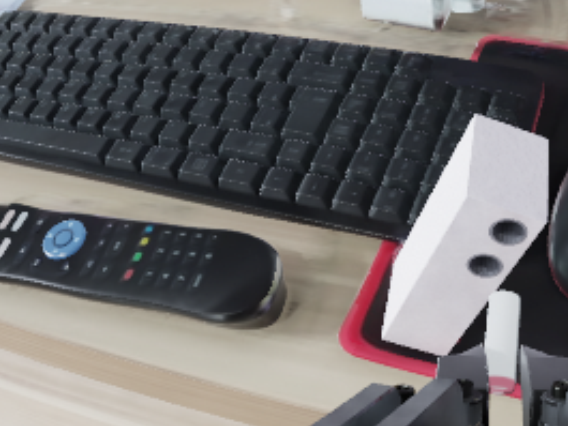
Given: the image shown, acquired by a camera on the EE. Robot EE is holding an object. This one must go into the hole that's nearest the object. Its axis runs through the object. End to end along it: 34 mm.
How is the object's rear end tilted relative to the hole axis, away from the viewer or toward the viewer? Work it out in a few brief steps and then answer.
If it were straight, the object would be seen about 54° from end-on
It's seen about 61° from end-on
Its rear end leans 61 - 54 = 7° away from the viewer, so its leading end points toward the viewer
Answer: Away

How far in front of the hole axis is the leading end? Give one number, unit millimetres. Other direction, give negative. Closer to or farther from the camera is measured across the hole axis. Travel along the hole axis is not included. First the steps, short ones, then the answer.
Leading end at (504, 295), hole at (508, 232)
Gap along the axis ≈ 25.8 mm
Pushed straight in, it lands at (508, 232)
Its miss has a component of 0.4 px away from the viewer
Scale that way ≈ 1.92 px/mm
Offset = 0.4 / 1.92 = 0.2 mm
Answer: -0.2
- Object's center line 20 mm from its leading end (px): (500, 352)
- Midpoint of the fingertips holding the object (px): (499, 349)
